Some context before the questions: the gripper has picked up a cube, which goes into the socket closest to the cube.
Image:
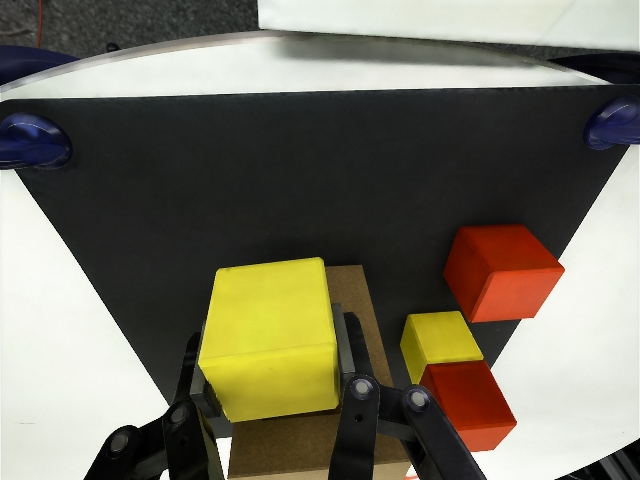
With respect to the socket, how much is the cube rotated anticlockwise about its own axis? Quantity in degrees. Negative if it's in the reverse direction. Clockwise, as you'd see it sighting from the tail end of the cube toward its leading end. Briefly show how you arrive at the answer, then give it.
Across its leading end, its midline runs from (234, 371) to (331, 359)
Matched to the socket, that would run from (234, 371) to (331, 360)
So it's rolled about 1° anticlockwise
Final answer: 1

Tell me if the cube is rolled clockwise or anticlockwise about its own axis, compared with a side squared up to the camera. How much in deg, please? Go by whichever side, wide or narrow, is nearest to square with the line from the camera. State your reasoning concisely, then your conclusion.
Across its leading end, its midline runs from (234, 371) to (331, 359)
Square to the camera, that would run from (234, 381) to (329, 351)
So it's rolled about 12° clockwise
Final answer: clockwise, 12°

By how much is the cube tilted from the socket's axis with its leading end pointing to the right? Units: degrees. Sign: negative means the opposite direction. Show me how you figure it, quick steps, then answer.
Leading end at (283, 365)
30 mm back along its center line: (274, 329)
If it were straight, that would be at (278, 329)
The difference has a component of 4.7 px to the left
At about 2.28 px/mm, that's 4.7 / 2.28 = 2.1 mm
Its tail end leans asin(2.1 / 30) = 4° that way, so its leading end points to the right
Final answer: 4

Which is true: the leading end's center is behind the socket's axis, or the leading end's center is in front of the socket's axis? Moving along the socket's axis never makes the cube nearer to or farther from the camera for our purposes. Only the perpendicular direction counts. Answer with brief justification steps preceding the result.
Leading end at (283, 365), socket at (304, 368)
Gap along the axis ≈ 23.2 mm
Pushed straight in, it lands at (285, 388)
Its miss has a component of 17.3 px toward the viewer
Scale that way ≈ 1.7 px/mm
Offset = 17.3 / 1.7 = 10.2 mm
Final answer: in front

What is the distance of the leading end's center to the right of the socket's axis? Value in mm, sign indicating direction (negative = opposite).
-11.5

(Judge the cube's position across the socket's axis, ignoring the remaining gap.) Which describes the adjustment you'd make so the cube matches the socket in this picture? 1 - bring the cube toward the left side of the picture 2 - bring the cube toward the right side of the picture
2
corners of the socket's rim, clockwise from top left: (260, 332), (344, 327), (358, 412), (255, 421)
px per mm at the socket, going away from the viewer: 1.6
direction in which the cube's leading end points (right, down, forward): [0.06, 0.77, 0.63]
